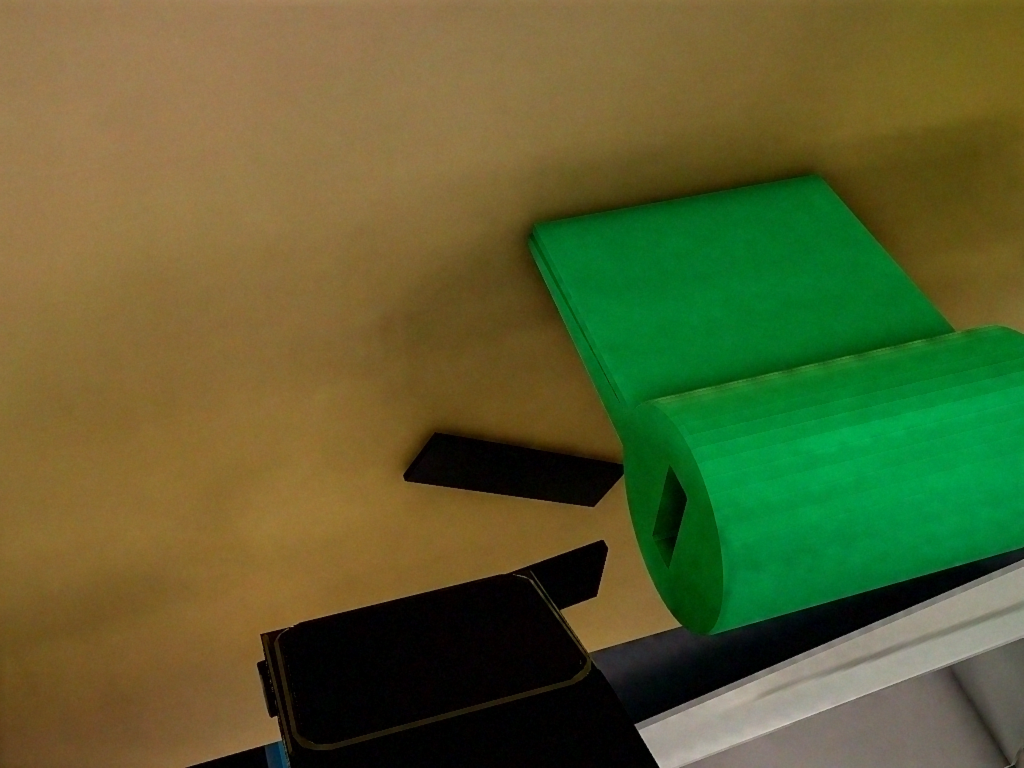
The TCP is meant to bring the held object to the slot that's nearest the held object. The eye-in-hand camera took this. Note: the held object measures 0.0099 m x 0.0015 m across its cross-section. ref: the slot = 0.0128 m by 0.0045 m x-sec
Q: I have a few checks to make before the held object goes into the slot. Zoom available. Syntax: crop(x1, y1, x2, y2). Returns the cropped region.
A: crop(510, 450, 760, 700)
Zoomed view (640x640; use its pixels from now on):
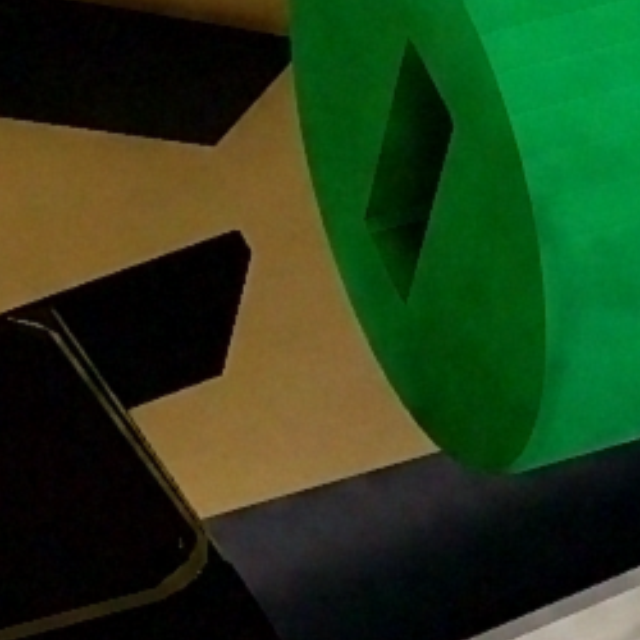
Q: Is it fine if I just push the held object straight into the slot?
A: Not yet. Swing the held object's rear end 5 deg toward the top of the picture and 3 deg away from the viewer, pivoting on its leading end. Turn it 2 deg anticlockwise, as seen from its rear end. Move the held object 3.3 mm toward the top of the picture and 10.4 mm toward the viewer. Then slide it straight in.
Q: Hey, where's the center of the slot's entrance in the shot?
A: [406, 175]
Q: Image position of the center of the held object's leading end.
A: [231, 303]
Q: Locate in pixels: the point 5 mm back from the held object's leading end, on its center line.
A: [126, 341]
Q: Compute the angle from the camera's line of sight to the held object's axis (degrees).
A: 71
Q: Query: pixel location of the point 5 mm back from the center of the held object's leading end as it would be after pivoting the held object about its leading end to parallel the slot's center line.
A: [121, 331]
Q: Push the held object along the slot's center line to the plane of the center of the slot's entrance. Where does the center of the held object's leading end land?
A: [348, 272]
